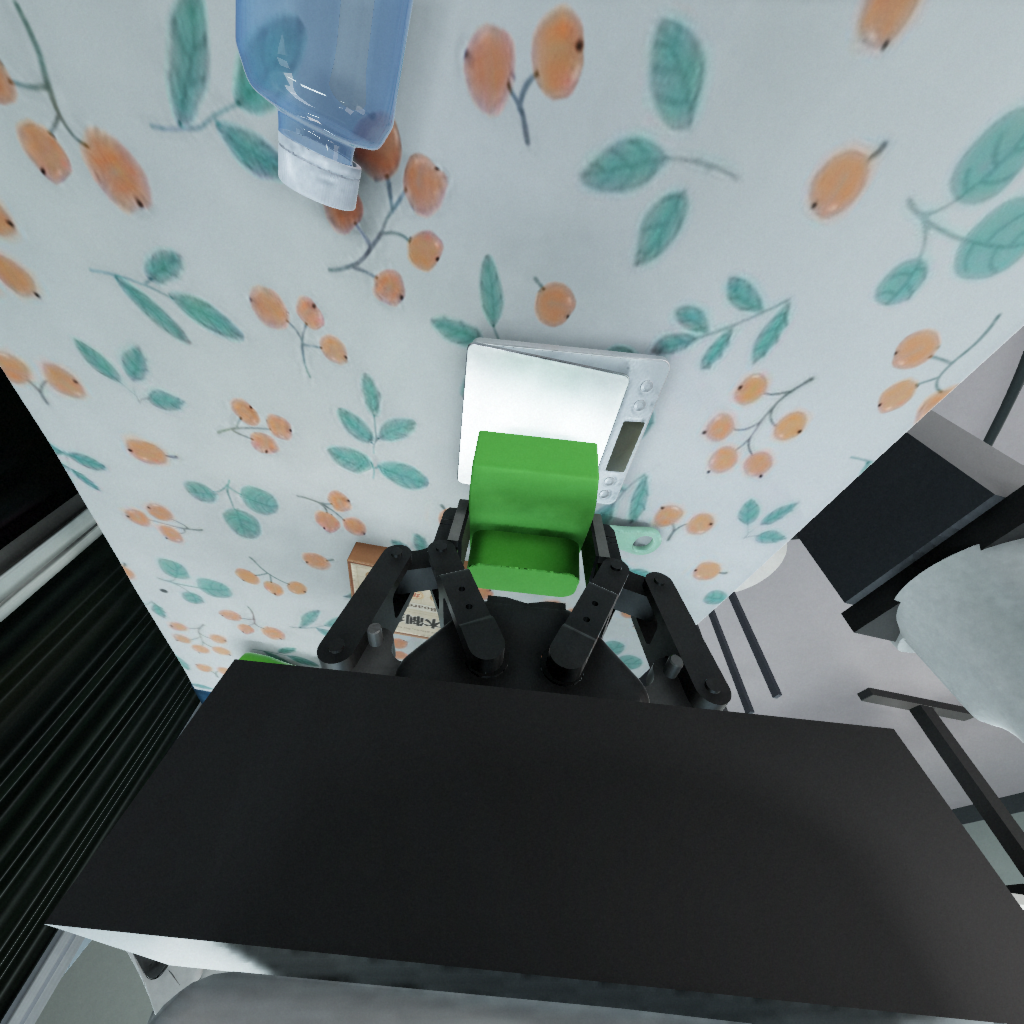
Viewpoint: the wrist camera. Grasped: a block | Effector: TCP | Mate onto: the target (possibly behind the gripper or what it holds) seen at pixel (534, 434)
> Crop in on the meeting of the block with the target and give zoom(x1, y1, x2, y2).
zoom(290, 270, 660, 640)
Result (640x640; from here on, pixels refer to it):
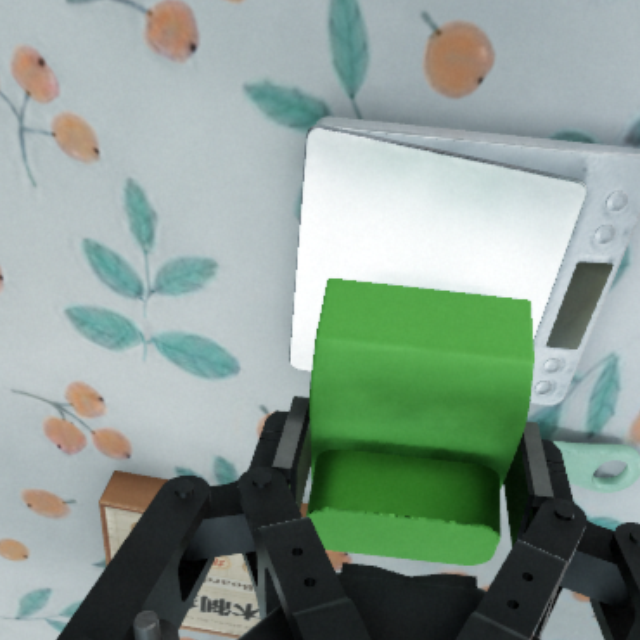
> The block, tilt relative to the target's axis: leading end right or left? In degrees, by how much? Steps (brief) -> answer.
Leading end at (418, 357)
50 mm back along its center line: (408, 483)
If it were straight, that would be at (414, 460)
The difference has a component of 5.4 px left
At about 3.48 px/mm, that's 5.4 / 3.48 = 1.6 mm
Its tail end leans asin(1.6 / 50) = 2° that way, so its leading end points right
Answer: right, 2°
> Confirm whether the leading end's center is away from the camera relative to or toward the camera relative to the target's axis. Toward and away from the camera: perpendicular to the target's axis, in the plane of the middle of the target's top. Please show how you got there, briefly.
Leading end at (418, 357), target at (422, 284)
Gap along the axis ≈ 40.6 mm
Pushed straight on, it lands at (420, 295)
Its miss has a component of 10.9 px away from the camera
Scale that way ≈ 2.32 px/mm
Offset = 10.9 / 2.32 = 4.7 mm
Answer: away
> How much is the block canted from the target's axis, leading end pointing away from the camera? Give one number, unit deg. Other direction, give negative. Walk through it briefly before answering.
If it were straight, the block would be seen about 35° from end-on
It's seen about 48° from end-on
Its tail end leans 48 - 35 = 13° away from the camera, so its leading end points toward the camera
Answer: -13
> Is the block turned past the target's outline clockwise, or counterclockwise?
counterclockwise
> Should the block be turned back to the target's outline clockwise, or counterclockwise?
clockwise
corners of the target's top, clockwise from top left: (305, 124), (595, 177), (511, 406), (286, 370)
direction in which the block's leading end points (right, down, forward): [0.09, -0.79, 0.60]
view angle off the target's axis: 29°
